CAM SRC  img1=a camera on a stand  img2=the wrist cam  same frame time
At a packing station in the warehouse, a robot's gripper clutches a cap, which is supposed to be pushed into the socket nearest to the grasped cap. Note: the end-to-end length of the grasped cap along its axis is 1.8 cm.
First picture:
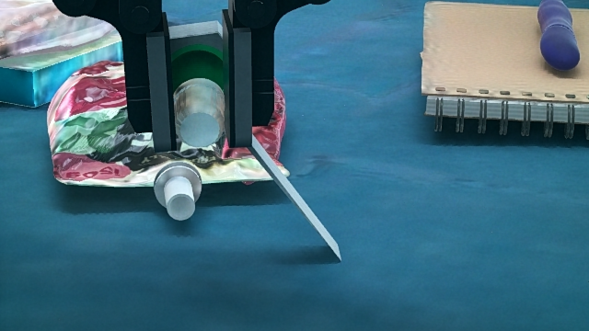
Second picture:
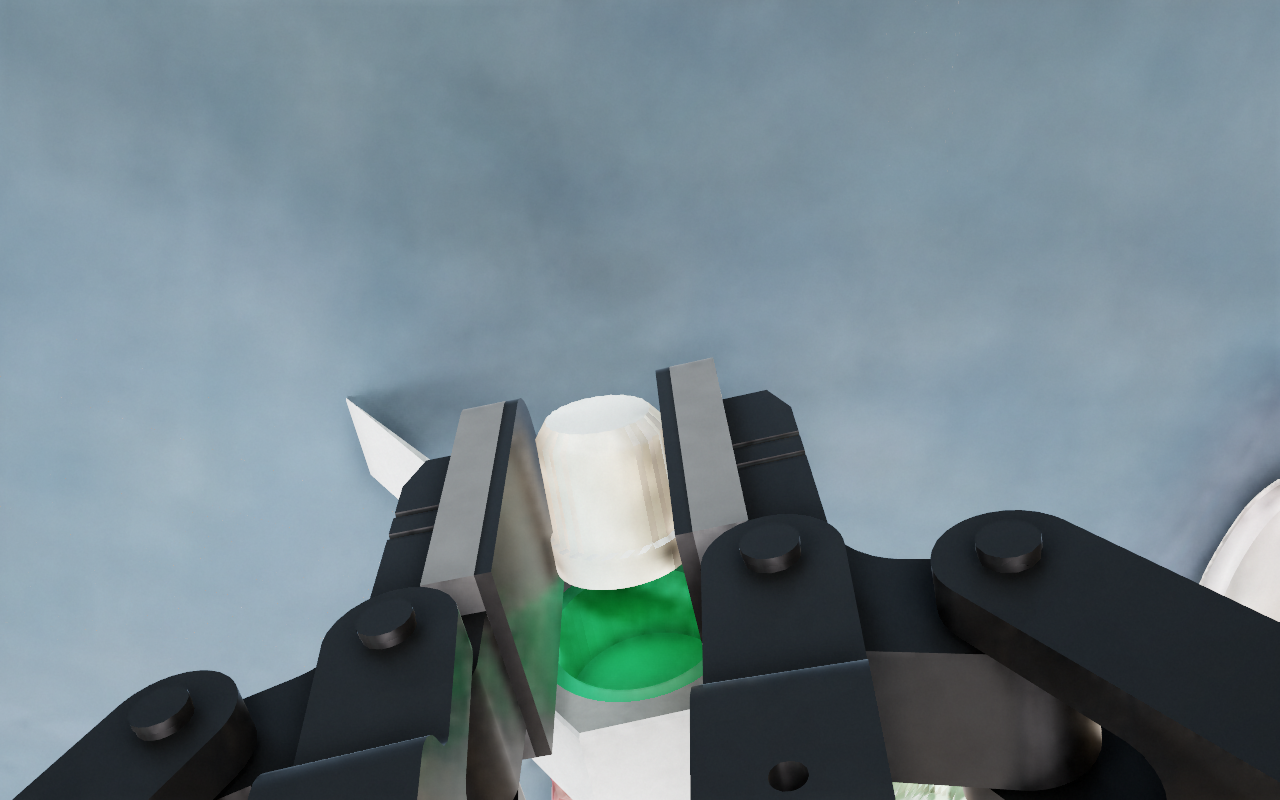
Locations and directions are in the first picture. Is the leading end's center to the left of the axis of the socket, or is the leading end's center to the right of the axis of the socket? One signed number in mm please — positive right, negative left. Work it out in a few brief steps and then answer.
Leading end at (198, 100), socket at (197, 81)
Gap along the axis ≈ 7.1 mm
Pushed straight in, it lands at (198, 94)
Its miss has a component of 0.9 px right
Scale that way ≈ 3.25 px/mm
Offset = 0.9 / 3.25 = 0.3 mm
So: +0.3

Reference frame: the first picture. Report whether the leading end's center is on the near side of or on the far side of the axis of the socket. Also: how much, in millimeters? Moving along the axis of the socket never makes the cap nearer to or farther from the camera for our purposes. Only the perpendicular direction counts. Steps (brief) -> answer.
The first picture: leading end at (198, 100), socket at (197, 81)
The second picture: leading end at (625, 555), socket at (637, 626)
Let g be the gap along the axis, d the offset away from the first picture's camera, and s the offset to the right in the first picture
s ≈ 0.3 mm
In the first picture it looks 5.9 mm out along the axis: 0.26 g + 0.96 d = 5.9
In the second picture it looks 8.1 mm out along the axis: 0.74 g + 0.67 d + 0.08 s = 8.1
Solving: g = 7.1 mm, d = 4.2 mm
So: far side, 4.2 mm

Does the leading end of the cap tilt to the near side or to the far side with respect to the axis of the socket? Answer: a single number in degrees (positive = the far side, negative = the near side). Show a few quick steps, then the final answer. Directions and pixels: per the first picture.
Leading end at (198, 100)
10 mm back along its center line: (198, 116)
If it were straight, that would be at (198, 109)
The difference has a component of 7.2 px to the far side
At about 3.21 px/mm, that's 7.2 / 3.21 = 2.2 mm
Its back end leans asin(2.2 / 10) = 13° that way, so its leading end points to the near side
So: -13

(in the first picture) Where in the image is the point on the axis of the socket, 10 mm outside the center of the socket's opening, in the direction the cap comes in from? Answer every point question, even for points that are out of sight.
(197, 89)

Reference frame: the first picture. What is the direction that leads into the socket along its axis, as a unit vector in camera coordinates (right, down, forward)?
[-0.06, -0.31, 0.95]

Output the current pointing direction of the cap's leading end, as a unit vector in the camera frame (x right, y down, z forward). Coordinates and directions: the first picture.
[-0.07, -0.52, 0.85]

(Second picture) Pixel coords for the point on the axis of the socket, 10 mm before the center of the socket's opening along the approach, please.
(623, 559)

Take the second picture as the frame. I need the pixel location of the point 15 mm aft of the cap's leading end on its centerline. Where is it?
(602, 435)

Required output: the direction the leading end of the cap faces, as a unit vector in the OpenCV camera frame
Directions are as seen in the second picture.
[0.17, 0.93, 0.34]

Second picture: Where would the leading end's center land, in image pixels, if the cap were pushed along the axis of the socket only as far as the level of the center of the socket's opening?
(635, 601)

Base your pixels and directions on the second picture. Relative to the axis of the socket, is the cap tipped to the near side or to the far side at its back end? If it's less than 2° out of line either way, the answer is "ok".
far side

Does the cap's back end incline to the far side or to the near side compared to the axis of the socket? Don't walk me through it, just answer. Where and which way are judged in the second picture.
far side
